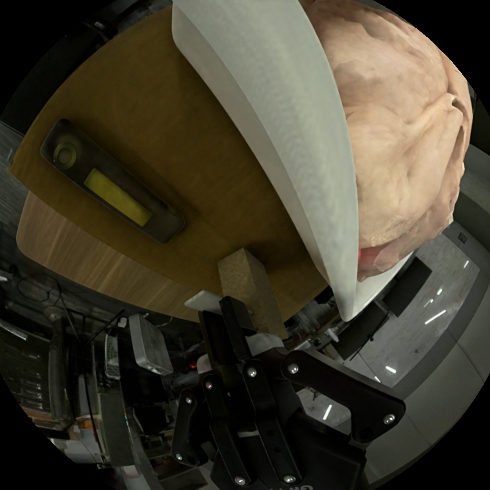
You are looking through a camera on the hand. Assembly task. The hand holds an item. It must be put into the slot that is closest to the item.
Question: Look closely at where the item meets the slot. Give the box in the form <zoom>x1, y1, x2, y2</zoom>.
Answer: <zoom>180, 270, 280, 370</zoom>
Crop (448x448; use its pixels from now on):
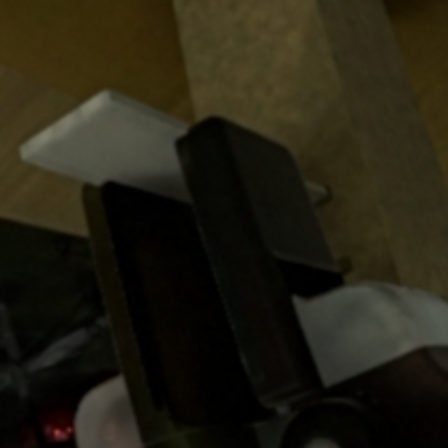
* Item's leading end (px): (298, 207)
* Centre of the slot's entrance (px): (290, 209)
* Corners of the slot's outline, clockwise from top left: (249, 217), (329, 183), (334, 201), (253, 234)
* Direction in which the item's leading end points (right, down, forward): [0.50, 0.46, 0.73]
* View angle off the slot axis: 31.5°
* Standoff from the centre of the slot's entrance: 2 mm
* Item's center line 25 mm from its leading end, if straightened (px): (213, 178)
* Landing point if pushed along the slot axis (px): (305, 210)
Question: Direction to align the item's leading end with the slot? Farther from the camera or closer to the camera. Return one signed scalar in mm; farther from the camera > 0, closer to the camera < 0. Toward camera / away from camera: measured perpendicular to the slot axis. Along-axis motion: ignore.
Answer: 3
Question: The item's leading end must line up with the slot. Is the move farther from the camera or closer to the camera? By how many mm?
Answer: 3 mm farther
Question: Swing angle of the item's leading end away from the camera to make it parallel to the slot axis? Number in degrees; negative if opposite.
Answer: 0.1
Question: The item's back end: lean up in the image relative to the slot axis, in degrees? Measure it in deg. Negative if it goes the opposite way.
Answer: -0.1
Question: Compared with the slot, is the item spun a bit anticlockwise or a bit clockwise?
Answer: anticlockwise
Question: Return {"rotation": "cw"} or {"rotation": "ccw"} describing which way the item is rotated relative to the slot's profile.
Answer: {"rotation": "ccw"}
